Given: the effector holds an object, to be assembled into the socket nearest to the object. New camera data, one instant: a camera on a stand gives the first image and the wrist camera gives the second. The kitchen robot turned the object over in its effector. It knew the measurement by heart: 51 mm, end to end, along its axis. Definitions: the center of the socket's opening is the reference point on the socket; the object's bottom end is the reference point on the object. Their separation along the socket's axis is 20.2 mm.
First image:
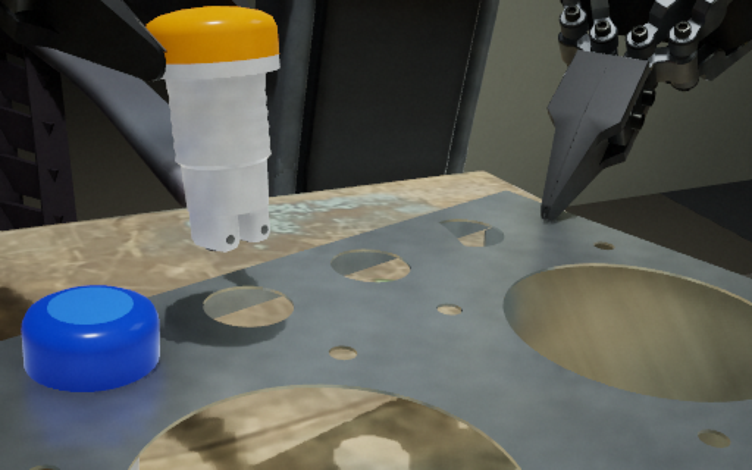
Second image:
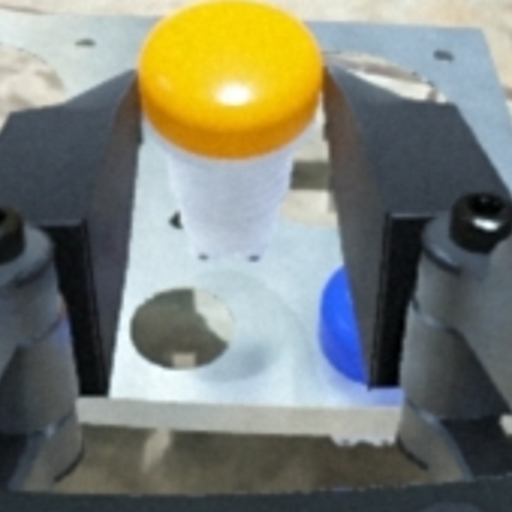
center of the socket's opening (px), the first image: (248, 305)
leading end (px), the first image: (232, 244)
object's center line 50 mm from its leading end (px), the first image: (209, 11)
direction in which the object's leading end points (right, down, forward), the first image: [0.05, 0.96, 0.28]
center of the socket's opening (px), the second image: (181, 327)
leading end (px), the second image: (229, 240)
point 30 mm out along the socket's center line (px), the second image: (173, 224)
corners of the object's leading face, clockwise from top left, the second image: (194, 214), (266, 216), (266, 267), (191, 264)
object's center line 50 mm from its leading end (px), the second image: (230, 45)
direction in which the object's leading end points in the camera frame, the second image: [-0.02, 0.66, 0.76]
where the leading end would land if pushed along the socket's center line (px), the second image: (230, 307)
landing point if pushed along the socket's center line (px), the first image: (230, 325)

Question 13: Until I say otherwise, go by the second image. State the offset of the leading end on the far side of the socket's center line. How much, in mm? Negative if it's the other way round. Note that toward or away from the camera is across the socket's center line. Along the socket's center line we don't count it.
+4.7

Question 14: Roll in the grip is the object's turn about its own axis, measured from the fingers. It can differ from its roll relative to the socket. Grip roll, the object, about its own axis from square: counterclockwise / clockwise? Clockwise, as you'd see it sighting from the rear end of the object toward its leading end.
clockwise

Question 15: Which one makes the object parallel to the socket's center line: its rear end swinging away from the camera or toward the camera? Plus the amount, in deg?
away, 9°

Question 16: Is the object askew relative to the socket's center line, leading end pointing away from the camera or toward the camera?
away

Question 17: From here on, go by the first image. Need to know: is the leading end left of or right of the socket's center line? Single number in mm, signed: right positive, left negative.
-4.1
